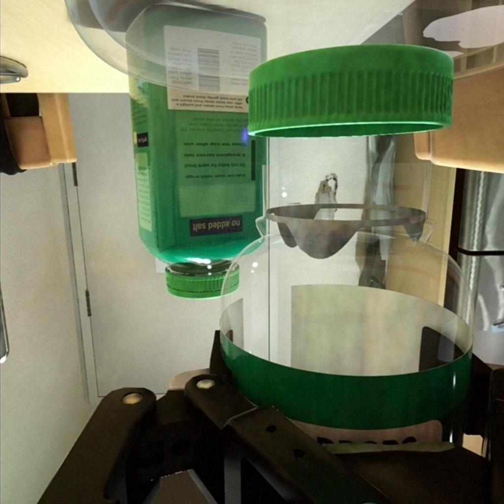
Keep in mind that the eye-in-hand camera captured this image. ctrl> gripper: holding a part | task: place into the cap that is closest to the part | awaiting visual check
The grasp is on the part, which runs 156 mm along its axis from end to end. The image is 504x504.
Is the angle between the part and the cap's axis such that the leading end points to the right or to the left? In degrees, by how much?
0°
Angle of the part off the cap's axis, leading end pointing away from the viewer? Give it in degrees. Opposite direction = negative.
1
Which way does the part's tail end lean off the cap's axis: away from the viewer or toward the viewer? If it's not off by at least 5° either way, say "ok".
ok
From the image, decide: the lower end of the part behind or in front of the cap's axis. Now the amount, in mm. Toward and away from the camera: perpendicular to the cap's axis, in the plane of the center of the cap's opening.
Can't tell exactly from this view: somewhere between 7.0 mm in front and 14.0 mm behind. A closer look or another angle would help.
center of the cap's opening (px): (344, 129)
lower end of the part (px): (343, 163)
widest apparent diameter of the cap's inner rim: 189 px
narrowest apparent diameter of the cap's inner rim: 12 px
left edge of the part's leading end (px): (263, 165)
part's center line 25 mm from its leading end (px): (341, 242)
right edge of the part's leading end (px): (430, 162)
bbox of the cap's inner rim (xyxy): [254, 122, 444, 134]
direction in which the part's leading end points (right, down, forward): [-0.02, -0.98, -0.20]
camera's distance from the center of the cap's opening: 13.6 cm
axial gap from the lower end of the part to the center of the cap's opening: 10.1 mm
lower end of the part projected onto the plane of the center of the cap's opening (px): (344, 129)
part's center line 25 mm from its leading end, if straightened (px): (340, 242)
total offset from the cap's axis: 0.2 mm
